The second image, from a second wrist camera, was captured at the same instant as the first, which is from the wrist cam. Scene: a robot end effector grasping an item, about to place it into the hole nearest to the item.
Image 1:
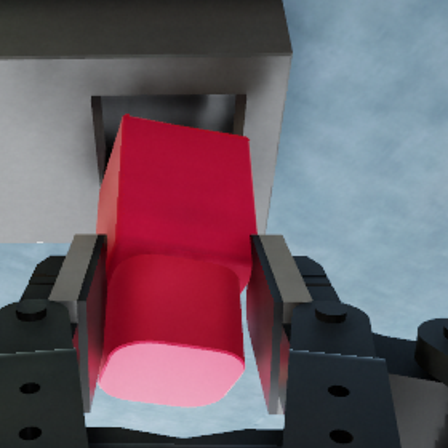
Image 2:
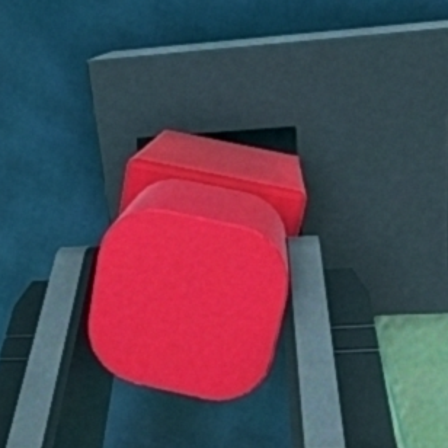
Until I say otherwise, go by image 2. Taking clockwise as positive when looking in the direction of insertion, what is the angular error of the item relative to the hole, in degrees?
15°

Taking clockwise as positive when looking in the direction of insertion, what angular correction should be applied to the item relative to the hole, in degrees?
-15°

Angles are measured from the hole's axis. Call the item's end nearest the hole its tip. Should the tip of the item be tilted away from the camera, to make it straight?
No

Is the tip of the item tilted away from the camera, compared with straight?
Yes

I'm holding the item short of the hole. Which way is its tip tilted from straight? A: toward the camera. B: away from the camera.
B

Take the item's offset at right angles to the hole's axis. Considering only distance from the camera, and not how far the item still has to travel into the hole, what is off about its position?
It is too close to the camera

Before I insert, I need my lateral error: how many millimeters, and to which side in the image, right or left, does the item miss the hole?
0.9 mm, left

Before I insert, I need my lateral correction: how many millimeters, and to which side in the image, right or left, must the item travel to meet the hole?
0.9 mm, right

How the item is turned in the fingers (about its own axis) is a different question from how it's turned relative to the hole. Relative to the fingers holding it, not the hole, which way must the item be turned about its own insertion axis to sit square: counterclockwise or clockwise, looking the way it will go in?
Counterclockwise

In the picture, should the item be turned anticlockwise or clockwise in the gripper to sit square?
anticlockwise
